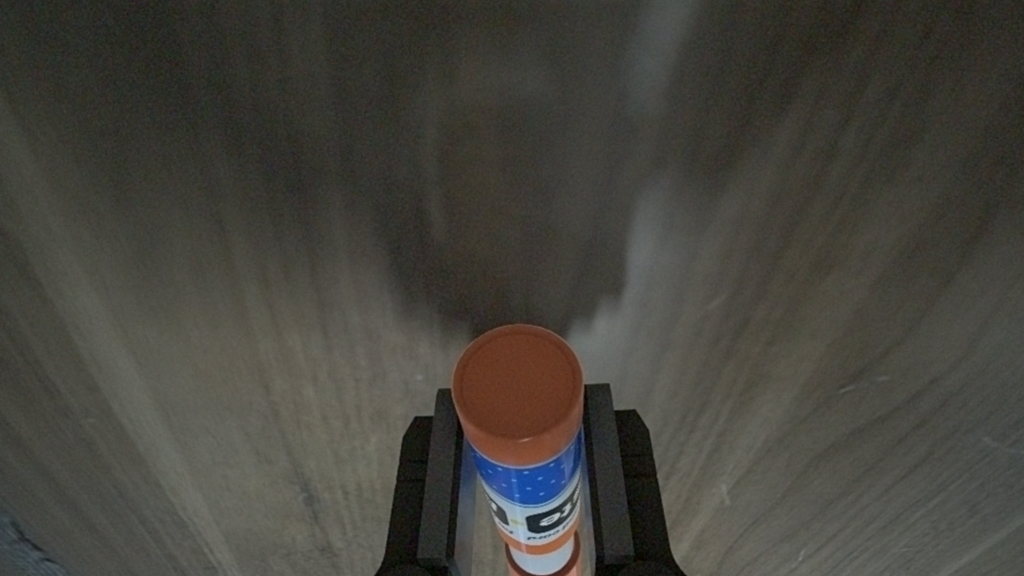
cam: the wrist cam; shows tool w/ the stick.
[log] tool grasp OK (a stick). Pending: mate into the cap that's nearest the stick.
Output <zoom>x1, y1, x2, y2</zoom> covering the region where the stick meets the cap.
<zoom>400, 316, 660, 576</zoom>
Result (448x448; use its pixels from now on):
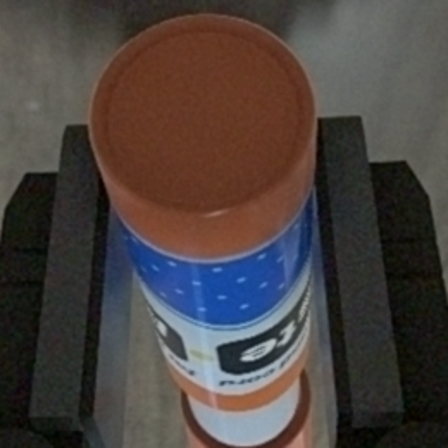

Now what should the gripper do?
Tilt the stick's rear end 9.9 deg away from the camera, pivoting on its leading end. Shift the stick 1.8 mm away from the camera. Then guide it straight in.

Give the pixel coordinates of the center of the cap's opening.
(245, 393)

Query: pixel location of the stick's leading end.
(243, 386)

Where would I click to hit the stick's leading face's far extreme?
(237, 331)

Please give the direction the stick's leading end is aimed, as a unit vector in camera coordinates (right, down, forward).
[0.08, 0.59, 0.80]

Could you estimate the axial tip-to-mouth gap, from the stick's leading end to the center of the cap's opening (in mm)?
6.8 mm

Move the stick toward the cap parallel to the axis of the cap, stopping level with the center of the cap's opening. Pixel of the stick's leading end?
(245, 402)
